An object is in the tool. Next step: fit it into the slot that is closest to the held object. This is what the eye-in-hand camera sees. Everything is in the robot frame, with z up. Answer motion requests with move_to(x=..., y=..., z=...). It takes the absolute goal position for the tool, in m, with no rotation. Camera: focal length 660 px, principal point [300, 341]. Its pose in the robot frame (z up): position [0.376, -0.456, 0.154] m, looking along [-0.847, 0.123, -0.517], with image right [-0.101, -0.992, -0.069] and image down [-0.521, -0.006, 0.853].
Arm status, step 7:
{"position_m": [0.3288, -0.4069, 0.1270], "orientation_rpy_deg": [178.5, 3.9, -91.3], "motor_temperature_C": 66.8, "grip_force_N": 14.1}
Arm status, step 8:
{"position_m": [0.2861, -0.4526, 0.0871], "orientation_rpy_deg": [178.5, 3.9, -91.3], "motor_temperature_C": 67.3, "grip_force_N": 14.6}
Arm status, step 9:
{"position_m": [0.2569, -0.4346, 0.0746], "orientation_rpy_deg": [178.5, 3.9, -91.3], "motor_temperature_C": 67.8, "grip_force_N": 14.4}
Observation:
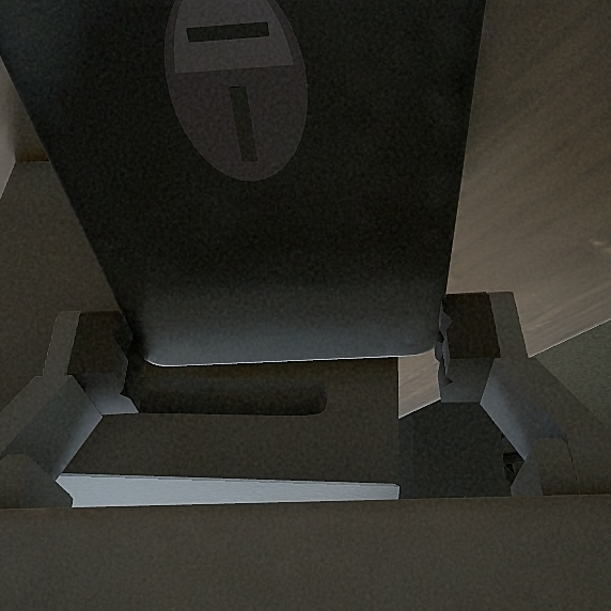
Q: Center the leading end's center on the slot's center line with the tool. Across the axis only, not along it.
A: move_to(x=0.2569, y=-0.4065, z=0.0789)
